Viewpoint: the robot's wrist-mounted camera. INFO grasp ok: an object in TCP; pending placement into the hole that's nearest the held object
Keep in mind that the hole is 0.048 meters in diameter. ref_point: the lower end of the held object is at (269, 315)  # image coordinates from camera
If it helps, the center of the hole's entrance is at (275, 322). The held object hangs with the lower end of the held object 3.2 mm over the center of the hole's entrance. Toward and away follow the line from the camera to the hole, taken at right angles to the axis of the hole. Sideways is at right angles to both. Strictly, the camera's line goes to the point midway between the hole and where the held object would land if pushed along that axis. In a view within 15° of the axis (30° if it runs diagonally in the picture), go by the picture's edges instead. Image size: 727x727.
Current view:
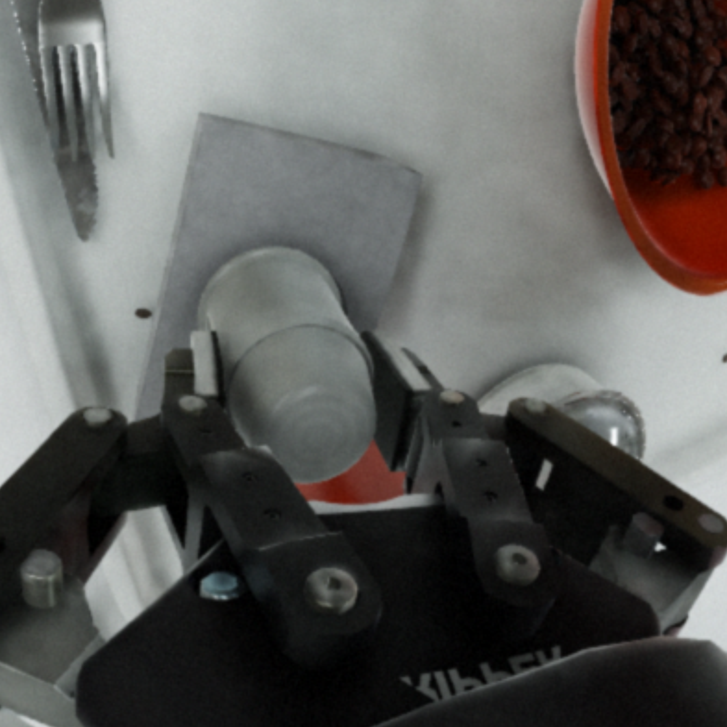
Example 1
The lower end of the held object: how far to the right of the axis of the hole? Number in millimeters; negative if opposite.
-1.2
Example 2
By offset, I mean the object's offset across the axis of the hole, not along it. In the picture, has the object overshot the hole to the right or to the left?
It has overshot to the left.
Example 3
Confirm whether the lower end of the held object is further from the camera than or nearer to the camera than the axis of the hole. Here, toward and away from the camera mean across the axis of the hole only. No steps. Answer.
nearer
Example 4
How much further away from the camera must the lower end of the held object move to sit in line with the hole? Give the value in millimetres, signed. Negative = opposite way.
4.4
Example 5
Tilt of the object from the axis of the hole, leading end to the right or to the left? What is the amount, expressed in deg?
left, 2 deg
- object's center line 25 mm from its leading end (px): (283, 348)
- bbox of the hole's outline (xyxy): [202, 251, 347, 386]
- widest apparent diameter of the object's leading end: 145 px
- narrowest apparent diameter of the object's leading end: 131 px
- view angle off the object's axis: 24 deg
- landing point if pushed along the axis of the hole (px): (268, 311)
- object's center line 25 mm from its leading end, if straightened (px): (280, 350)
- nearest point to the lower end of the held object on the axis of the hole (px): (277, 326)
